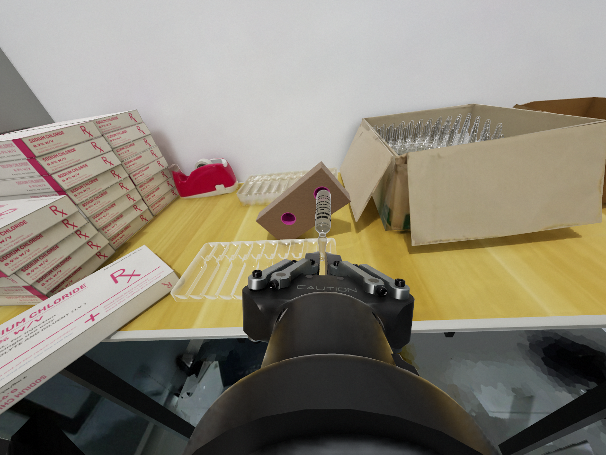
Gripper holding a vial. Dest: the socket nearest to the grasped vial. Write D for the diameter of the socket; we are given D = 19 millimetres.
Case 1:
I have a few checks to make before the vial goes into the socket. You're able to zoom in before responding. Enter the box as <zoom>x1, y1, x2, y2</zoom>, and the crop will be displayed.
<zoom>250, 160, 350, 260</zoom>
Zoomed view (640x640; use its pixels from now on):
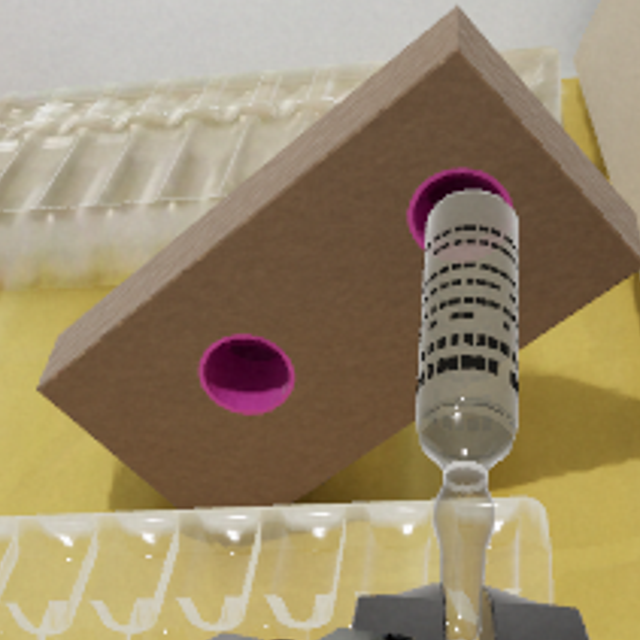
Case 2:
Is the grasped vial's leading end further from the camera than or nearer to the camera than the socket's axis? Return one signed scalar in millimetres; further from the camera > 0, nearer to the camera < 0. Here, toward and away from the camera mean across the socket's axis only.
-1.8
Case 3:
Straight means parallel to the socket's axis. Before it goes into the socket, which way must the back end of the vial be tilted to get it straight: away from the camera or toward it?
The back end must be tilted 17° toward the camera.
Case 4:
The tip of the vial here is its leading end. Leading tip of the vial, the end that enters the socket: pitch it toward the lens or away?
Away
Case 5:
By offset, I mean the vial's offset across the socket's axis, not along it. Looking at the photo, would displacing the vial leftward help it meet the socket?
Yes
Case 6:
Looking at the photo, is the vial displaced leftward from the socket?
No
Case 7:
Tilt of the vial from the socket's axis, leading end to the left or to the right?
right
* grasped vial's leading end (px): (472, 219)
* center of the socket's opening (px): (460, 216)
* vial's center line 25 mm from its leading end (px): (469, 315)
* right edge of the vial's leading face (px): (518, 219)
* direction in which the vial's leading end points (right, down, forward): [0.08, -0.80, 0.60]
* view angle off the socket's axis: 28 deg
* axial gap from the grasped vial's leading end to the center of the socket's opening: 4.9 mm
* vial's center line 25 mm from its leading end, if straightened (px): (473, 285)
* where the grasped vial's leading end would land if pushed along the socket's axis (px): (472, 208)
